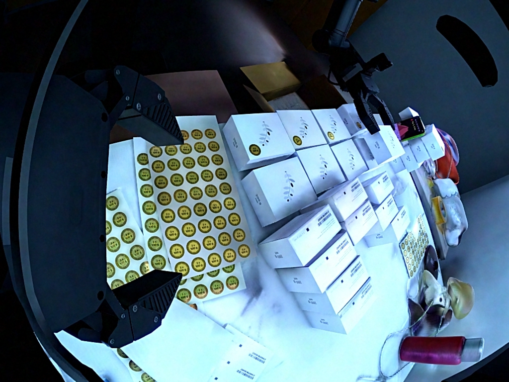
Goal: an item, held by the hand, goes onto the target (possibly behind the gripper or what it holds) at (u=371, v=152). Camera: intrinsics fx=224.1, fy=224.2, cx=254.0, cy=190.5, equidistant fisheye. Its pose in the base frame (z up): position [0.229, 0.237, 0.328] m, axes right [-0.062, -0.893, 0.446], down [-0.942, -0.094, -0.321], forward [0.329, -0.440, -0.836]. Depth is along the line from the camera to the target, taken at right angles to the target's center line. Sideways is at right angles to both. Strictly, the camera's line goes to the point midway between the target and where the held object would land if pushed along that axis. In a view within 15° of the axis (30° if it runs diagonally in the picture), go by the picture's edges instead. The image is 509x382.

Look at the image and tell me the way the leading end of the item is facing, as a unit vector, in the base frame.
[-0.04, -0.03, -1.00]
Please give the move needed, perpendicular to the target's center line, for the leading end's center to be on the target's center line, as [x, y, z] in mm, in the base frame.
[-2.9, 7.1, 0.0]
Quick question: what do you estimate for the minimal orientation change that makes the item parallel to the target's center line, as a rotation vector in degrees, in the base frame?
[2, -3, 0]
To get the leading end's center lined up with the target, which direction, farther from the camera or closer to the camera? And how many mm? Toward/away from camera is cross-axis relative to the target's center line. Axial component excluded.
Hard to tell from this view: somewhere between 29 mm closer and 2 mm closer. A closer look or another angle would help.
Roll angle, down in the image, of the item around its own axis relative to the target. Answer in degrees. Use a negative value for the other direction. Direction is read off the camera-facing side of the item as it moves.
0.0
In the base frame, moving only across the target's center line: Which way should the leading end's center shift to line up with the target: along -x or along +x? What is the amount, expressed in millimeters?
Hard to tell from this view: probably between 5 mm -x and 8 mm +x. A closer look or another angle would help.
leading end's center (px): (378, 148)
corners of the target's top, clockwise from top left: (354, 138), (372, 137), (385, 164), (369, 169)
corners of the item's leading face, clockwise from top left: (362, 134), (378, 133), (392, 160), (378, 165)
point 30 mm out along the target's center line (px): (379, 147)
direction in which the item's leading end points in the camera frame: [-0.42, 0.36, 0.83]
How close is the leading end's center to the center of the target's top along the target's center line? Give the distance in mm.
Hard to tell from this far: about 5 to 69 mm. A closer look would settle it.
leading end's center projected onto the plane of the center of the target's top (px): (372, 151)
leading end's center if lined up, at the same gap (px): (377, 148)
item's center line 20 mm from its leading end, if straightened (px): (384, 144)
